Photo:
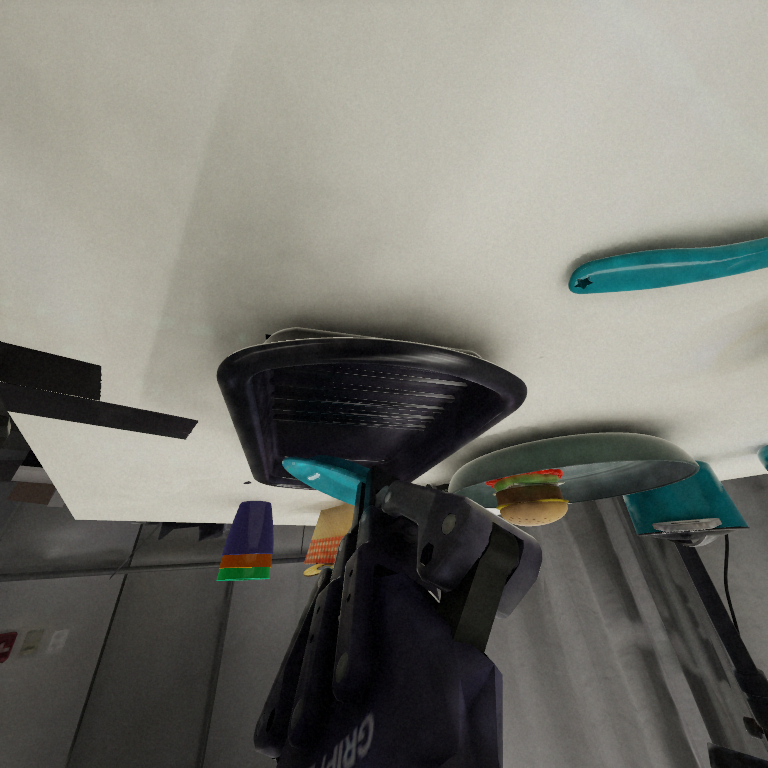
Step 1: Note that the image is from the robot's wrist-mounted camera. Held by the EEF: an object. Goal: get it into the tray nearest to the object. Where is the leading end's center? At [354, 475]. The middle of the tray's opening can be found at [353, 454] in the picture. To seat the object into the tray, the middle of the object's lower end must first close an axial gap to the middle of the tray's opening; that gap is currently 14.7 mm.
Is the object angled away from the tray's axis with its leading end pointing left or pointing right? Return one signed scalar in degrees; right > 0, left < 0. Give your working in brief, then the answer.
Leading end at [354, 475]
10 mm back along its center line: [349, 489]
If it were straight, that would be at [354, 490]
The difference has a component of 5.2 px left
At about 1.43 px/mm, that's 5.2 / 1.43 = 3.6 mm
Its rear end leans asin(3.6 / 10) = 21° that way, so its leading end points right
Final answer: 21
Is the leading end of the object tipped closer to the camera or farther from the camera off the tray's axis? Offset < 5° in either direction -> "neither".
neither
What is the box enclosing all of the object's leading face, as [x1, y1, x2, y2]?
[311, 453, 399, 495]
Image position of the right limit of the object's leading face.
[398, 492]
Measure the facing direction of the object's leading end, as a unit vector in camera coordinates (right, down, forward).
[0.32, -0.79, 0.52]
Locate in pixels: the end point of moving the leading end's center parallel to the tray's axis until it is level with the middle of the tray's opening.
[354, 455]
